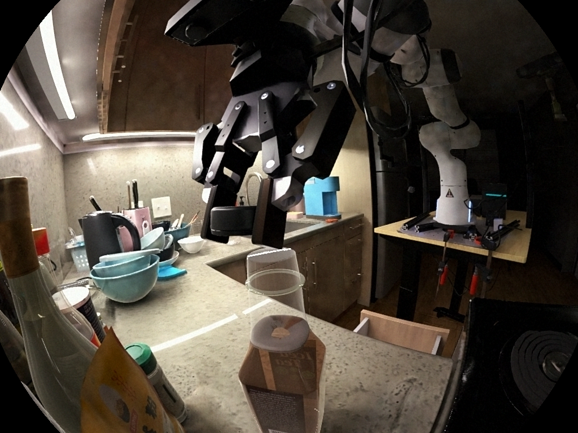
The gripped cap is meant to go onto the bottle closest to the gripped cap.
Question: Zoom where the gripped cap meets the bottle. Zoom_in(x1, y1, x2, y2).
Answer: zoom_in(170, 170, 320, 320)
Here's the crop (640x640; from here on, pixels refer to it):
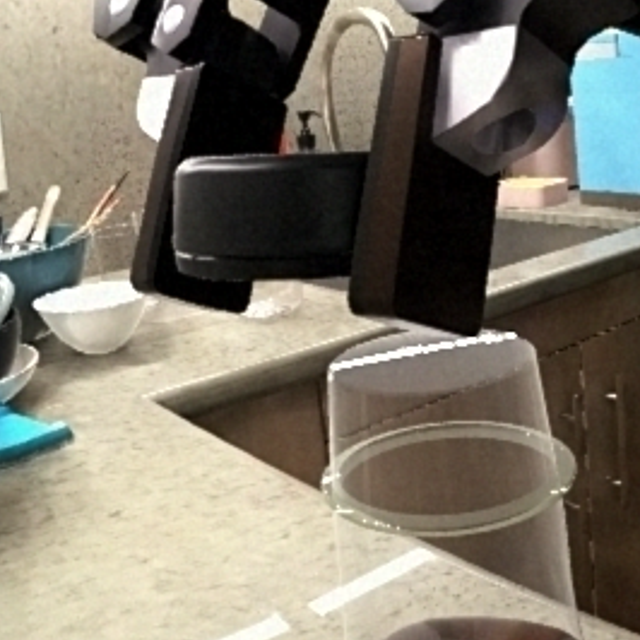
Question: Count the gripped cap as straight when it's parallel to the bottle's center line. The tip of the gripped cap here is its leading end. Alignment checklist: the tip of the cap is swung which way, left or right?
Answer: left
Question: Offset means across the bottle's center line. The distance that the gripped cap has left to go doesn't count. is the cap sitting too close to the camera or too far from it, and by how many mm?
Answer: too far from the camera, 6 mm
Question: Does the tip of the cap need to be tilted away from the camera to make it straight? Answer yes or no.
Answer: yes
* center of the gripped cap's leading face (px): (308, 262)
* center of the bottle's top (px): (431, 356)
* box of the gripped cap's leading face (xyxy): [177, 248, 440, 281]
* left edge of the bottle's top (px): (326, 368)
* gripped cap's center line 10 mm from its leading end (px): (305, 196)
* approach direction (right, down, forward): [0.08, 0.99, 0.14]
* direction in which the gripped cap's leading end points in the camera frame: [0.03, 1.00, 0.05]
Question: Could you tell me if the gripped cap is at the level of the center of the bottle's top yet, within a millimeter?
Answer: no
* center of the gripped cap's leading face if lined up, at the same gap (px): (421, 259)
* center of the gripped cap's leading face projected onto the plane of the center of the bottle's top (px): (320, 356)
